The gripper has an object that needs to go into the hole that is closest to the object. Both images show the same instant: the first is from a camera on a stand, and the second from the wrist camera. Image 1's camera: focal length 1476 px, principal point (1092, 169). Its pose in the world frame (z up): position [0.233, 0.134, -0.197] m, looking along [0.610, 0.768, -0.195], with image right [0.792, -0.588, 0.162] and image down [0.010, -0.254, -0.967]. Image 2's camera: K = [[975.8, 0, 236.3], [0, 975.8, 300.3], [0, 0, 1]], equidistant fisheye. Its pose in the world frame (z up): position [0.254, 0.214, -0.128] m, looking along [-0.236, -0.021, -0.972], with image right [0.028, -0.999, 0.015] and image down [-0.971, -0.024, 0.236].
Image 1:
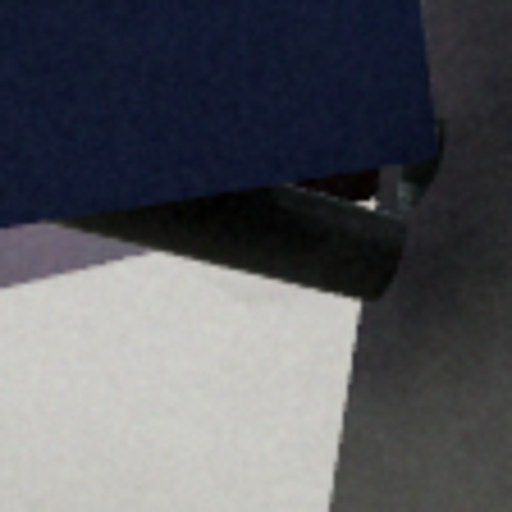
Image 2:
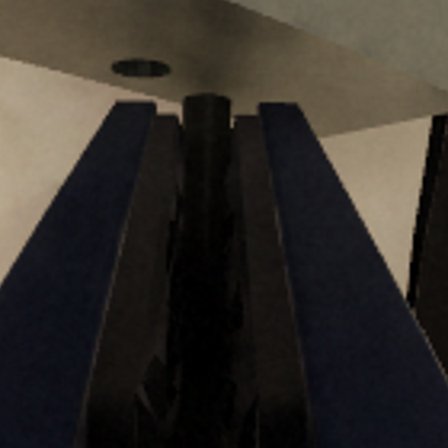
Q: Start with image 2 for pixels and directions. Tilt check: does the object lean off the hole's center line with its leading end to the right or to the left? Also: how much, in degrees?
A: left, 1°
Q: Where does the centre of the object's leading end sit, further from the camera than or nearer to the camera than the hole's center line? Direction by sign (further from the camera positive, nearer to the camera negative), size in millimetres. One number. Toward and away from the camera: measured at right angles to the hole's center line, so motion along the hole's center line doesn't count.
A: 4.1
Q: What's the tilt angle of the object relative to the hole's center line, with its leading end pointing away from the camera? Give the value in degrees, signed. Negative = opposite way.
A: -1
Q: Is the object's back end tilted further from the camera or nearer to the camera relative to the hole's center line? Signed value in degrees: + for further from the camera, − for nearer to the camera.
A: 1
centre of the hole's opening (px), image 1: (421, 164)
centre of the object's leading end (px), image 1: (384, 259)
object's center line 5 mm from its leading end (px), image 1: (284, 233)
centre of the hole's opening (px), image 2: (140, 68)
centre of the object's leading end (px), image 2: (207, 100)
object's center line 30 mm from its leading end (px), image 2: (202, 412)
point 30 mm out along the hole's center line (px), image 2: (128, 393)
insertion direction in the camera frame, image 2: [0.02, -1.00, 0.09]
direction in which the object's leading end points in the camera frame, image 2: [0.01, -1.00, 0.08]
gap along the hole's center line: 1.7 mm
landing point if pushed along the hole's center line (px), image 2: (207, 84)
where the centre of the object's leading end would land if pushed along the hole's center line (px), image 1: (415, 268)
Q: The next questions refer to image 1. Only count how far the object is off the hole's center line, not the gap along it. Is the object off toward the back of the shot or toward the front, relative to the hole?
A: Toward the front
